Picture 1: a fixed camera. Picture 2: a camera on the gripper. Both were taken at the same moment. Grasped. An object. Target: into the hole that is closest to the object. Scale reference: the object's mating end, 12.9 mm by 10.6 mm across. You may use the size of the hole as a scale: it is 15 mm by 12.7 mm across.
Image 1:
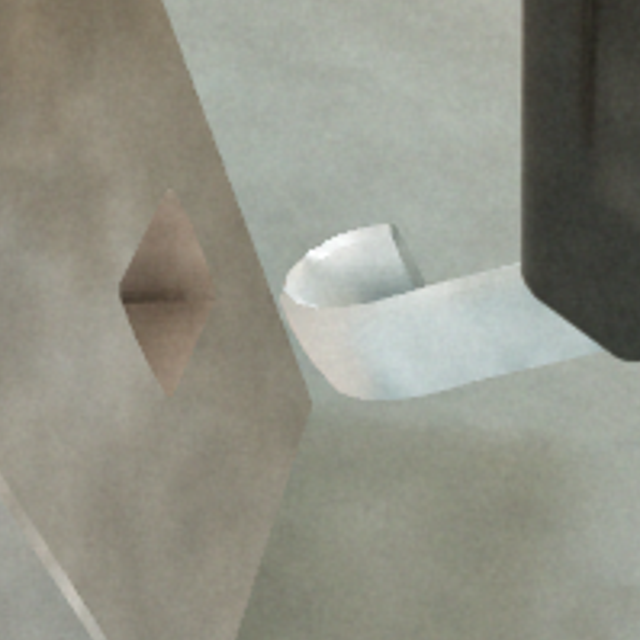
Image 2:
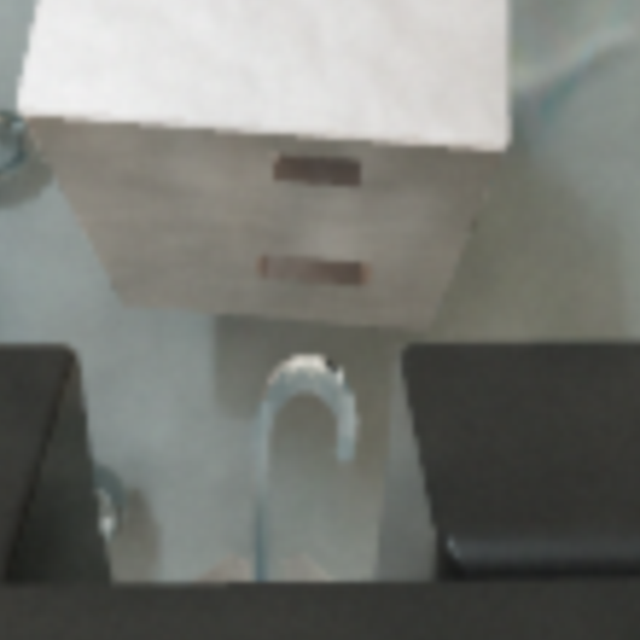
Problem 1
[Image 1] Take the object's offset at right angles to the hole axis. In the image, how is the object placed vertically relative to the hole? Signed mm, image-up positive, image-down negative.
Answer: -3.6 mm

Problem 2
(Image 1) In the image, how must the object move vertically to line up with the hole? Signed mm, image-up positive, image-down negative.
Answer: +3.6 mm

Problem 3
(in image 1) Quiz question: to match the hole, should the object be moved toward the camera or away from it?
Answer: Toward it

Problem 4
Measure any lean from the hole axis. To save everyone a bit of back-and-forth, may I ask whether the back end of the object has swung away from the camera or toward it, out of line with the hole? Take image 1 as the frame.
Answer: Toward

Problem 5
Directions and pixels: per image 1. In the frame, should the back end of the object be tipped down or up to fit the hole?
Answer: down
